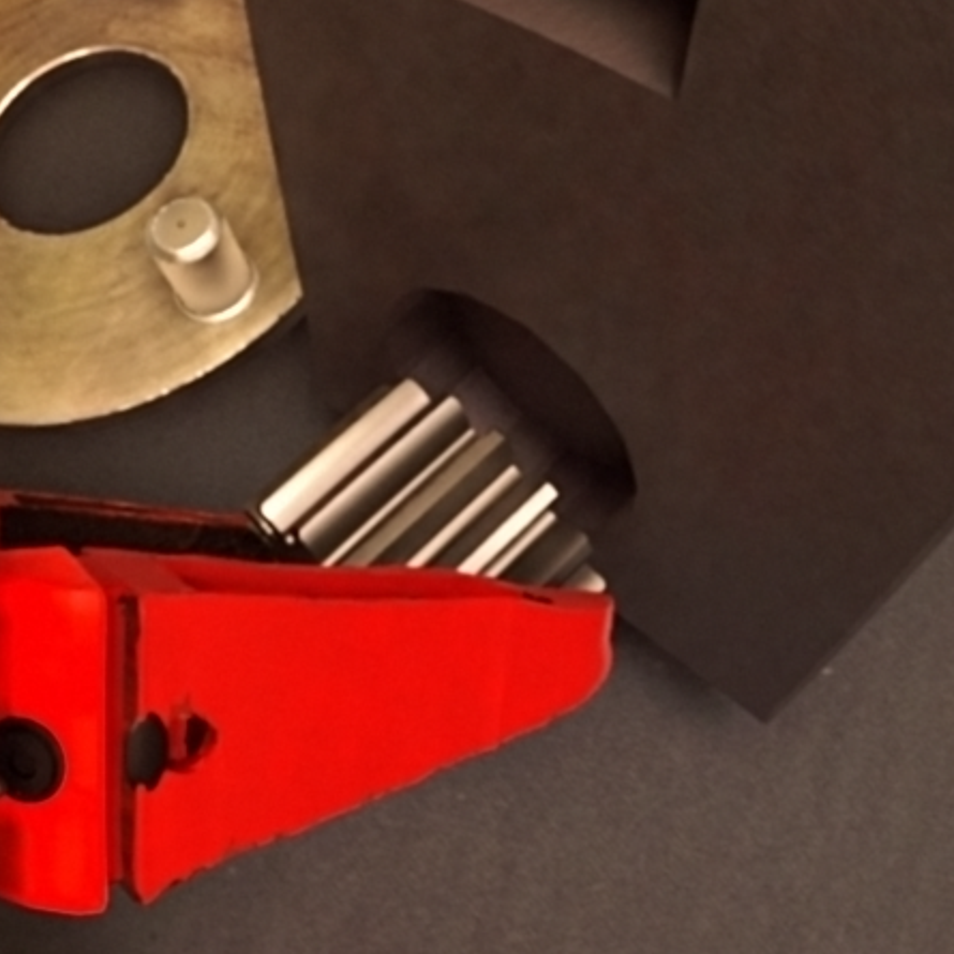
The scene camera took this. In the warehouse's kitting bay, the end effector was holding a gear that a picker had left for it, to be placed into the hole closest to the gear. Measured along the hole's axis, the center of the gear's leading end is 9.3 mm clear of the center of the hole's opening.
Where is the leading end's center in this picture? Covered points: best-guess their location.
(488,501)
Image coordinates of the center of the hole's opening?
(504,416)
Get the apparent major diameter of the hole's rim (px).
321 px
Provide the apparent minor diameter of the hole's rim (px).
143 px
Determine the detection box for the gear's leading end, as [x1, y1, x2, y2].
[380, 378, 606, 616]
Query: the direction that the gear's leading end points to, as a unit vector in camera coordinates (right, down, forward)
[0.70, -0.68, 0.21]
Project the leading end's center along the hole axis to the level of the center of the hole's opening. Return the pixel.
(530,456)
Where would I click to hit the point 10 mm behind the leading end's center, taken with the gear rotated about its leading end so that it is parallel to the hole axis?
(440,553)
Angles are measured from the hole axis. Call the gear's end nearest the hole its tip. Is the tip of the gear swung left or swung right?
It's swung right.
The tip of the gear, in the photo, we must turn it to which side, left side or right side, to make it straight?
left
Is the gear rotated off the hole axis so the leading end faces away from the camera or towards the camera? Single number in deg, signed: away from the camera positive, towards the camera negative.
-3.2
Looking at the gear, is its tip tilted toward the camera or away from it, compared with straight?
toward
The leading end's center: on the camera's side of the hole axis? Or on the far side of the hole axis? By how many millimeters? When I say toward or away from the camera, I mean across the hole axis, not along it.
Far side, 3.8 mm
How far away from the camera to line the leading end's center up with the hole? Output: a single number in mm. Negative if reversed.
-3.8
